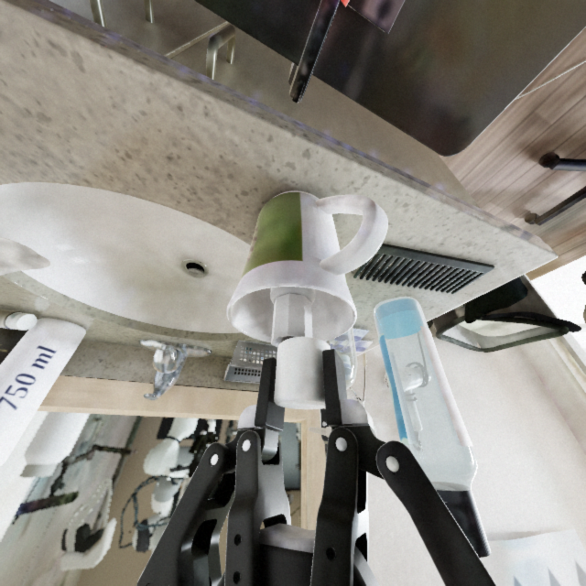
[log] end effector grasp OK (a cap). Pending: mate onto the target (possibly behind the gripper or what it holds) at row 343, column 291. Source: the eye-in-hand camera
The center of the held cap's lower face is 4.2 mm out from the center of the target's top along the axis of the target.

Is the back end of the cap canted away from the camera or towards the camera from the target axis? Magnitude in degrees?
3 degrees towards
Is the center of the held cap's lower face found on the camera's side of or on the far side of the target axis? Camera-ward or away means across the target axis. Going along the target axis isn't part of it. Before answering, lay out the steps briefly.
Leading end at [304, 347], target at [291, 343]
Gap along the axis ≈ 4.2 mm
Pushed straight on, it lands at [304, 340]
Its miss has a component of 2.5 px towards the camera
Scale that way ≈ 0.55 px/mm
Offset = 2.5 / 0.55 = 4.5 mm
Answer: camera's side
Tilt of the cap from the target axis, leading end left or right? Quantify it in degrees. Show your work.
Leading end at [304, 347]
30 mm back along its center line: [303, 397]
If it were straight, that would be at [304, 397]
The difference has a component of 0.9 px left
At about 1.75 px/mm, that's 0.9 / 1.75 = 0.5 mm
Its back end leans asin(0.5 / 30) = 1° that way, so its leading end points right
Answer: 1 degree right
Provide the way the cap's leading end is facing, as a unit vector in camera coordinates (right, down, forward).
[0.04, -0.80, 0.60]
